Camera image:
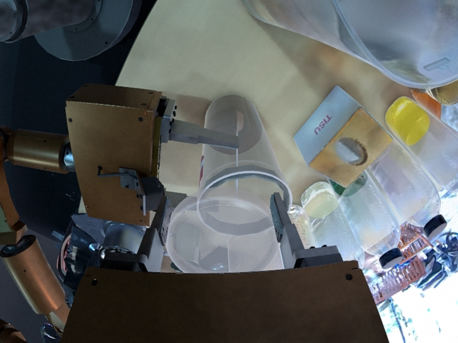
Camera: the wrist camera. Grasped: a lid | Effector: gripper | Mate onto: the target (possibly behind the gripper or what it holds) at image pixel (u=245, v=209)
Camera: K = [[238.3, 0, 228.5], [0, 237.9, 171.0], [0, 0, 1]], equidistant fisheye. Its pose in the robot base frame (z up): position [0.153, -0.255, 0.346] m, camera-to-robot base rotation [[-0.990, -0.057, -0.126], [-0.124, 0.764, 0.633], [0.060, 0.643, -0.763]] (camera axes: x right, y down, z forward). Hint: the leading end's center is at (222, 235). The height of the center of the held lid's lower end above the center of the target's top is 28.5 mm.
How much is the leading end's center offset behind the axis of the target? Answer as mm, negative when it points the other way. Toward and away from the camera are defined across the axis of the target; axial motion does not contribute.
-2

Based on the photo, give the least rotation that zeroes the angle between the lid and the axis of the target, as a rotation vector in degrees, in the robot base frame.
[-17, -4, 0]

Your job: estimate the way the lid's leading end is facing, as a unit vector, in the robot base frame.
[-0.06, 0.29, -0.95]

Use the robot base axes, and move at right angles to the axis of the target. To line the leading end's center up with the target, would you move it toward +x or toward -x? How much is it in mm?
23 mm -x

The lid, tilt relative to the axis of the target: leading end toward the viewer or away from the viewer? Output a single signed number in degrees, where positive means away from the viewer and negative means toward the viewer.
17

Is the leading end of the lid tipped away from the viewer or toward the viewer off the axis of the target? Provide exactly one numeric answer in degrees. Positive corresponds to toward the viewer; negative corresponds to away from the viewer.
-17

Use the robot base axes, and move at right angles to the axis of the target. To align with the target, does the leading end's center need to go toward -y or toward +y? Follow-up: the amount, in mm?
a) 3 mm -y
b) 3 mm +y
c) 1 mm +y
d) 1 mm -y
a

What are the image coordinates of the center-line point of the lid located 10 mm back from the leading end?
(222, 242)

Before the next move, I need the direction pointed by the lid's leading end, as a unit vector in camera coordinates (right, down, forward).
[-0.03, -0.39, 0.92]

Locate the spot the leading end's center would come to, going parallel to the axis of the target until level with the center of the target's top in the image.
(221, 211)

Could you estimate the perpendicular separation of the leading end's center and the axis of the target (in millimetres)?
23
